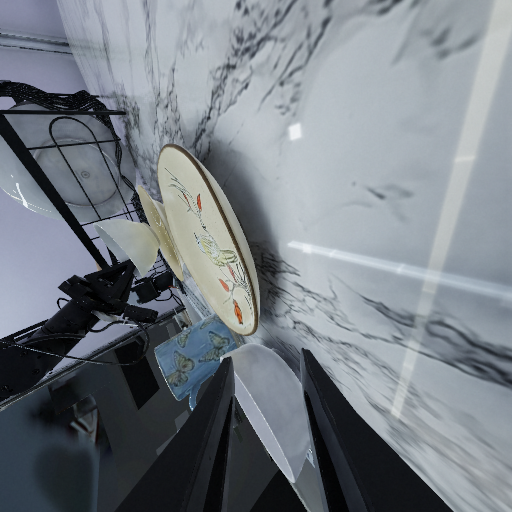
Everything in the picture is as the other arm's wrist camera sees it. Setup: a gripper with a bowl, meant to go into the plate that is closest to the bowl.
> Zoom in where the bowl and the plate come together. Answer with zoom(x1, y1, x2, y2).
zoom(60, 140, 250, 330)
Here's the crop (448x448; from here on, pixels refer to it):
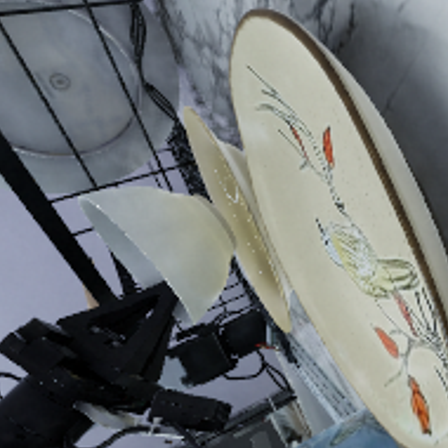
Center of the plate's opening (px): [236, 228]
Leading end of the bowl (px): [215, 222]
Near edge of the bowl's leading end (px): [224, 217]
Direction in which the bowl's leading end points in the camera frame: [0.58, -0.57, 0.58]
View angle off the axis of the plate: 84 degrees
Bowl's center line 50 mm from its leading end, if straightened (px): [147, 243]
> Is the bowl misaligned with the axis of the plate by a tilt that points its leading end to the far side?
Yes
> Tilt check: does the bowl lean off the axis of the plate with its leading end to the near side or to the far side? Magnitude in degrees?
Far side, 12 degrees
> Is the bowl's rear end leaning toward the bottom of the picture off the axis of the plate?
Yes
